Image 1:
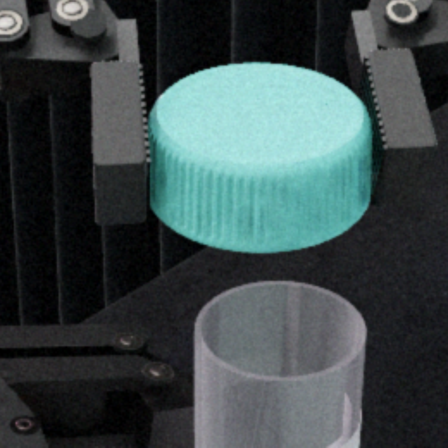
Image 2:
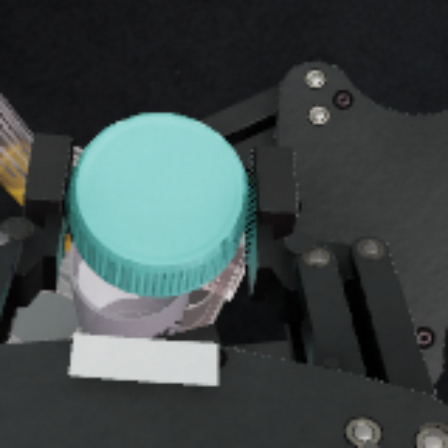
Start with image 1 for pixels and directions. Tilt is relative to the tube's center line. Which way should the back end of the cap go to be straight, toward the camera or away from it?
Away from the camera, by 3°.
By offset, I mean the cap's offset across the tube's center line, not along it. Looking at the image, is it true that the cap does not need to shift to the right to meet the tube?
No
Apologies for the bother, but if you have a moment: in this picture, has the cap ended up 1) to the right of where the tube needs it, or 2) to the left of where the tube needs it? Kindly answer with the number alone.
2
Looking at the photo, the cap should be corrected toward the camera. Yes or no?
No
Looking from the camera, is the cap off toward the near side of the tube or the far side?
Near side
